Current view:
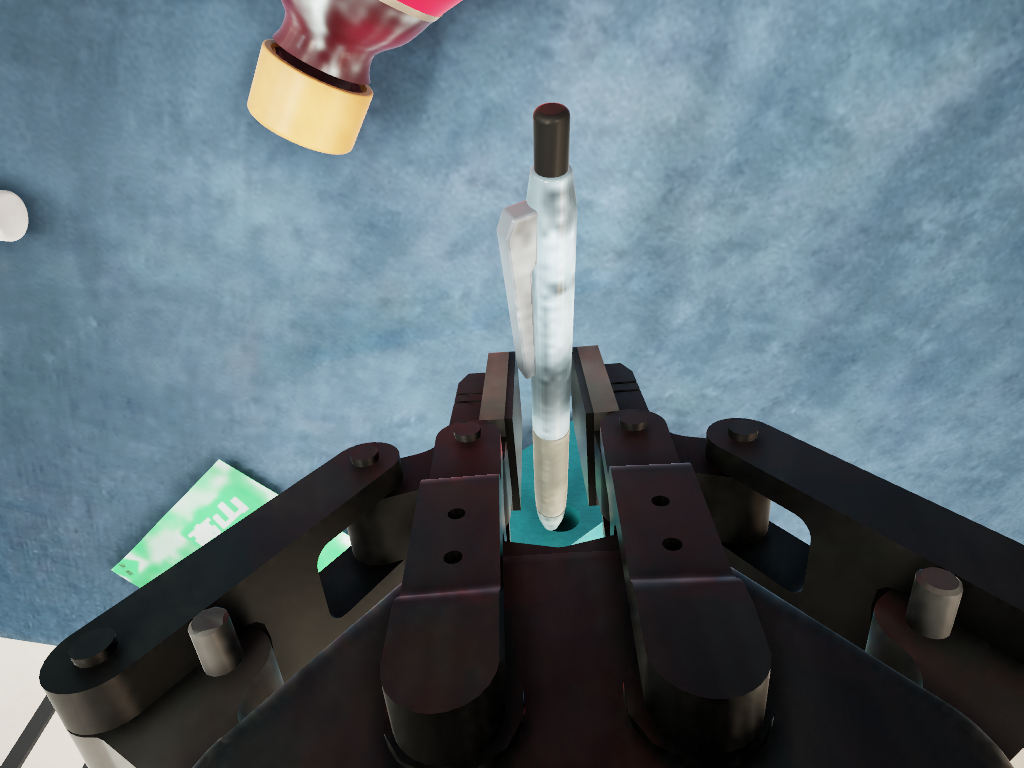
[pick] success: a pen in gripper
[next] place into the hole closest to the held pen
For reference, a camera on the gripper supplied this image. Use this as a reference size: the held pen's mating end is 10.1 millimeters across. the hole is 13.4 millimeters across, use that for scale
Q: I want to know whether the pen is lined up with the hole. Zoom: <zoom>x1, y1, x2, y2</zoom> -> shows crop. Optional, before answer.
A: <zoom>430, 390, 630, 590</zoom>
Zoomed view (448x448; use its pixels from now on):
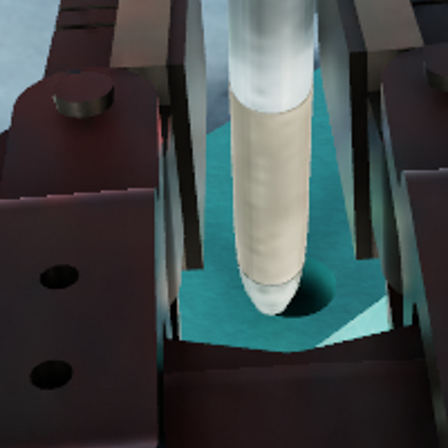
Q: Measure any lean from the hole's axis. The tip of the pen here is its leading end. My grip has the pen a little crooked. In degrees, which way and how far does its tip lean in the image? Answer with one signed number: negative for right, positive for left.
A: 2.0°
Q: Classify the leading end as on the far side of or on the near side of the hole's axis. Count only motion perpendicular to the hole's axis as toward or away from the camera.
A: Near side
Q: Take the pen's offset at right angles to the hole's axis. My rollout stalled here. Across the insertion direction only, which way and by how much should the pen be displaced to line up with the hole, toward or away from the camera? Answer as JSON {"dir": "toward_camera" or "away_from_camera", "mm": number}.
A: {"dir": "away_from_camera", "mm": 5.1}
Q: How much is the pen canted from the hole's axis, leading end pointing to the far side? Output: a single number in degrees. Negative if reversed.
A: 16.5
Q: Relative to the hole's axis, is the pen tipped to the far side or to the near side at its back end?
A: Near side
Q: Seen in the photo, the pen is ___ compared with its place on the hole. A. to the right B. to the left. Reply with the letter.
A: B
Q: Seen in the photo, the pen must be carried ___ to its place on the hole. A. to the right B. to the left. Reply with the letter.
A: A
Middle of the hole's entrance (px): [292, 285]
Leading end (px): [270, 302]
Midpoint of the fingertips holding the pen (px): [259, 15]
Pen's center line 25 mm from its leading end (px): [270, 212]
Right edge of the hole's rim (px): [336, 283]
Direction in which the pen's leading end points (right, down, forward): [0.04, 0.65, 0.76]
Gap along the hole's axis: 1.8 mm
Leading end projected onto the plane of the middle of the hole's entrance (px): [271, 310]
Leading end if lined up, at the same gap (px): [292, 276]
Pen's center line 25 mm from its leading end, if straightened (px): [262, 173]
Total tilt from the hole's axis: 16.6°
